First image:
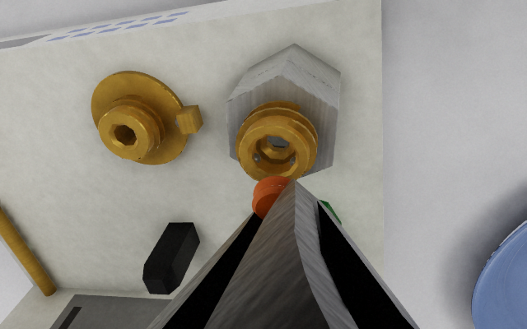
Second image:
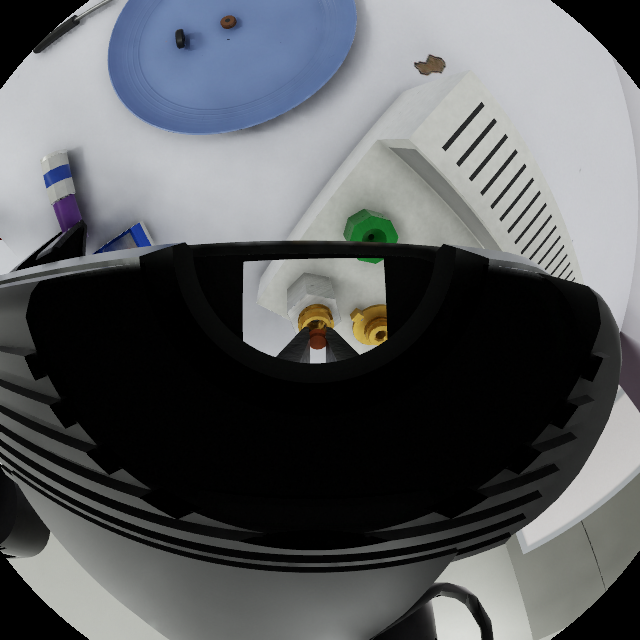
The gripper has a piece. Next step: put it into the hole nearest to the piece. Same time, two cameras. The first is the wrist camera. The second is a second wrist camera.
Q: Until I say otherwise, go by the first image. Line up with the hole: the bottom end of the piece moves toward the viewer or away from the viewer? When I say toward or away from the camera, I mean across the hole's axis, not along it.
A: toward

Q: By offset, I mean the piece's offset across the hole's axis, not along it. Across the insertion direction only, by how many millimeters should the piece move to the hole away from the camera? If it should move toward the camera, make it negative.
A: -1.5 mm

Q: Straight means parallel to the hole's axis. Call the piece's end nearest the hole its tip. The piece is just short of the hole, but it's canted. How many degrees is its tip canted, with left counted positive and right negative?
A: +8°

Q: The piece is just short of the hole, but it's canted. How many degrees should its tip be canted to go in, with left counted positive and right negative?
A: -8°

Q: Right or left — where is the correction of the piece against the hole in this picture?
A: Left

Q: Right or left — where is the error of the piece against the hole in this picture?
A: Right
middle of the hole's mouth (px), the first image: (272, 157)
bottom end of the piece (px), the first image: (276, 191)
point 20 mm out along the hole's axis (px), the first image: (258, 201)
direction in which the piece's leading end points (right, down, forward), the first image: [0.05, -0.56, 0.82]
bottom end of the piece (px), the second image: (317, 336)
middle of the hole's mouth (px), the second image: (316, 328)
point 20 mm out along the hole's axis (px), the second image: (319, 349)
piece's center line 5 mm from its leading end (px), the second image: (317, 340)
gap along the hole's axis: 12.4 mm
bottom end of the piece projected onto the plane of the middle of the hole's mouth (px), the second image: (315, 323)
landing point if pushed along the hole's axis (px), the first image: (283, 165)
